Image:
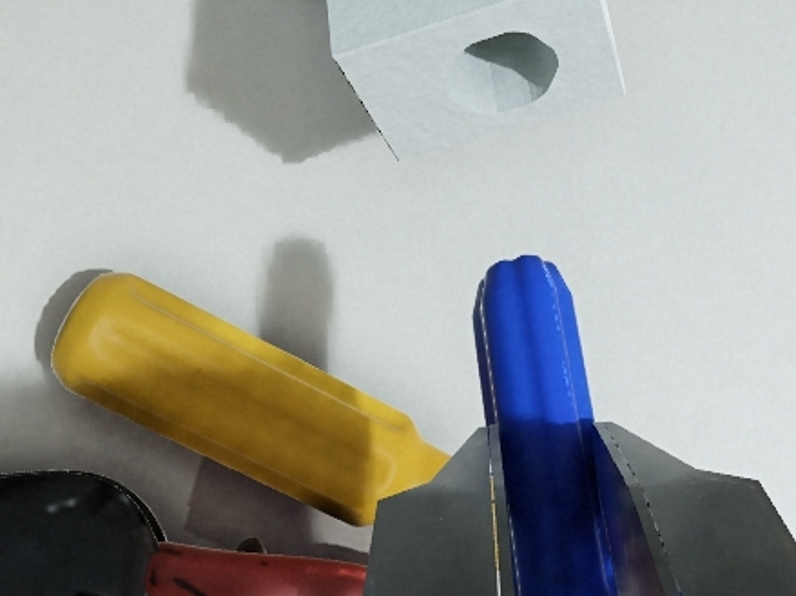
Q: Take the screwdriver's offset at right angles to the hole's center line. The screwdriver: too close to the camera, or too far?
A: Too far
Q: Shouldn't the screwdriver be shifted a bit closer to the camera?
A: Yes
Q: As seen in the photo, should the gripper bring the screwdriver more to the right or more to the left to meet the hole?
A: It should bring it more to the right.
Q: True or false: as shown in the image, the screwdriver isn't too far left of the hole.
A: False
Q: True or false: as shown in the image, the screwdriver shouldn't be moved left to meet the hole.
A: True
